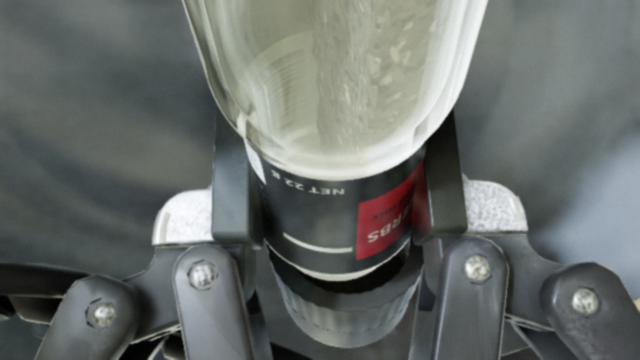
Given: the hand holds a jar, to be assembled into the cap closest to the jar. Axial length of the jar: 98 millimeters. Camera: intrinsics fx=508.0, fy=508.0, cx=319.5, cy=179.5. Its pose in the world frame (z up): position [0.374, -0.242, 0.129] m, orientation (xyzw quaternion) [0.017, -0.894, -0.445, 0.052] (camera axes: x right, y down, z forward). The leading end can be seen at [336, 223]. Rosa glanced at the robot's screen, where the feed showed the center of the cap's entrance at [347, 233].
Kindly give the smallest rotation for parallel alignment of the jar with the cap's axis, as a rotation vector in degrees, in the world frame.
[4, 0, -1]

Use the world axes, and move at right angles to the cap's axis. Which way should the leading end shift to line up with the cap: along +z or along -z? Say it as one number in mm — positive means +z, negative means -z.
2.6

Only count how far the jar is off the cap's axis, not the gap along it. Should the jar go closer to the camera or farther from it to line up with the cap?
Closer

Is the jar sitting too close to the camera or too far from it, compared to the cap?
Too far

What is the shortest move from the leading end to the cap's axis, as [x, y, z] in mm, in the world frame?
[-2.7, -0.3, 2.6]

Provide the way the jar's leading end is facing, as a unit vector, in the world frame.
[-0.11, 0.99, -0.07]

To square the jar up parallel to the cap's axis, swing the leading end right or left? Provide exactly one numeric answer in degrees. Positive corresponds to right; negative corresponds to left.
0

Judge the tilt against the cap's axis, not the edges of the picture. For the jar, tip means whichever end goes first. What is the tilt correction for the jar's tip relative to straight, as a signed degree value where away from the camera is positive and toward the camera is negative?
-4°

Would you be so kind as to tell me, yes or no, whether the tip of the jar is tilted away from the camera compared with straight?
Yes

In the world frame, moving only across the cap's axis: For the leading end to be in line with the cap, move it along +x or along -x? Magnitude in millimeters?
2.7 mm -x
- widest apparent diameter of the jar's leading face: 122 px
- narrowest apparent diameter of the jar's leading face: 108 px
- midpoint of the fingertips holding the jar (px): [331, 76]
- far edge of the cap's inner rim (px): [348, 176]
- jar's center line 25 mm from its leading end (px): [336, 172]
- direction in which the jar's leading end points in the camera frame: [0.03, 0.54, 0.84]
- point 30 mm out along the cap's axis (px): [350, 164]
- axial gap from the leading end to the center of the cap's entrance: 1.4 mm
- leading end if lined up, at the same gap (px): [347, 230]
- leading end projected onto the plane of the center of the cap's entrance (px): [336, 226]
